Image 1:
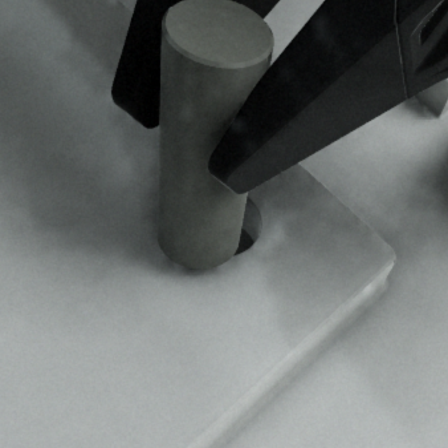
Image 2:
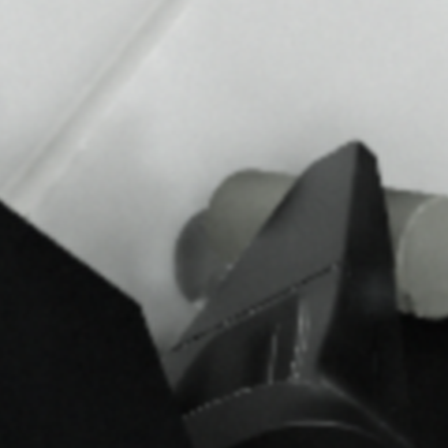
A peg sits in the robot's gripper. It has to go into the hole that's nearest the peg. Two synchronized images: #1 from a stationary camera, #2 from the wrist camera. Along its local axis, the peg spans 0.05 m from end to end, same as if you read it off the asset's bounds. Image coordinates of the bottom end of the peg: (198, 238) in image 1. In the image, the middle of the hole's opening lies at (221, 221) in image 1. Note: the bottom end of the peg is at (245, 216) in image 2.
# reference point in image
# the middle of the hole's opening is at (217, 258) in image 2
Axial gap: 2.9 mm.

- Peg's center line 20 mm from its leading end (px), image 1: (205, 169)
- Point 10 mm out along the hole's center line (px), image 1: (222, 195)
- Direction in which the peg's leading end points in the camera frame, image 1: [-0.26, 0.56, 0.79]
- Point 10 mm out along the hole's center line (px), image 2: (252, 257)
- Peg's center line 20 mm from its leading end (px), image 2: (314, 231)
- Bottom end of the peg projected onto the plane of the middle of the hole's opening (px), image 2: (235, 217)
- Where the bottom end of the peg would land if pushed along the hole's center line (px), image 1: (198, 245)
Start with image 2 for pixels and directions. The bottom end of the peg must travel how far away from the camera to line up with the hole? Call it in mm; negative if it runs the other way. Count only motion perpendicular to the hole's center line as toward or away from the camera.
-3.7
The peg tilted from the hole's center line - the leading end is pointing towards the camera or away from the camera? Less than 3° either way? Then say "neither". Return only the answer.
neither
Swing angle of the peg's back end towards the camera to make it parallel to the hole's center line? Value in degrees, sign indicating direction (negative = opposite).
-2
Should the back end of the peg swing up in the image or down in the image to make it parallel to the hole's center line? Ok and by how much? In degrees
9° up
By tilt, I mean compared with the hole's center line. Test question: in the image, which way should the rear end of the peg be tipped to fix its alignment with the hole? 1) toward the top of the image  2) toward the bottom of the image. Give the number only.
1
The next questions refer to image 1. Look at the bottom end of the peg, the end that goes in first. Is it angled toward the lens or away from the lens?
toward
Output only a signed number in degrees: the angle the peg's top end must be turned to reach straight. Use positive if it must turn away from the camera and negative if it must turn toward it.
-8
